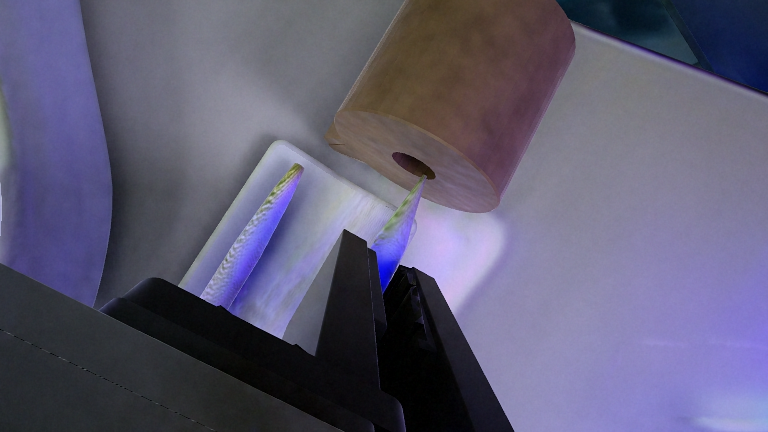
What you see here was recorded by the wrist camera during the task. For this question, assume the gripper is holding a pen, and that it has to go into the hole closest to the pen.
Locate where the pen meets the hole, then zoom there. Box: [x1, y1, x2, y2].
[370, 150, 520, 300]
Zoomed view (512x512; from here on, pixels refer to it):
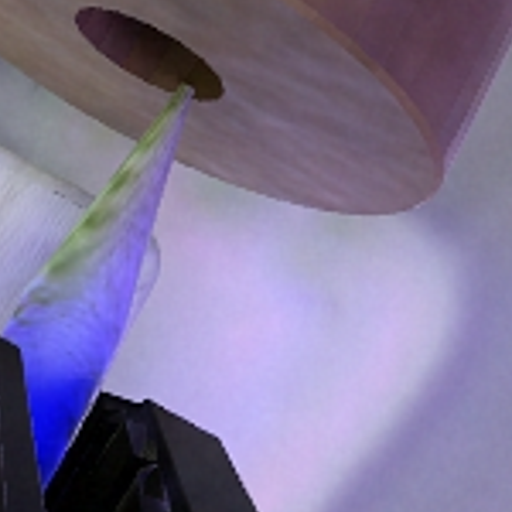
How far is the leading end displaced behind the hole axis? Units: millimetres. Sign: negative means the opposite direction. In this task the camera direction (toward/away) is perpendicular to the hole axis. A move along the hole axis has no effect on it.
-0.4
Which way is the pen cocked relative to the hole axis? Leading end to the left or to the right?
Left
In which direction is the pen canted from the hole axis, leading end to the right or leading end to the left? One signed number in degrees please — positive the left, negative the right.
2
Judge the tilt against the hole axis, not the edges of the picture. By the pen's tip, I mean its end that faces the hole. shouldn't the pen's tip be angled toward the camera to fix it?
yes
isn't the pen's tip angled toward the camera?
no
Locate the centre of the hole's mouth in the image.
[148, 55]
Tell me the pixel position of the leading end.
[187, 87]
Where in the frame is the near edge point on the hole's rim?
[161, 30]
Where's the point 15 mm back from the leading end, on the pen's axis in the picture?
[103, 253]
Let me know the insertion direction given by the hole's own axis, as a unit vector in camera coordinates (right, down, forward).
[0.48, -0.86, 0.20]
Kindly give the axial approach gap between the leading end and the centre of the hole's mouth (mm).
0.9
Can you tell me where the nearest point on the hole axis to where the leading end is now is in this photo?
[143, 65]
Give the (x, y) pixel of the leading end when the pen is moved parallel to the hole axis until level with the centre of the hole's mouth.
[193, 77]
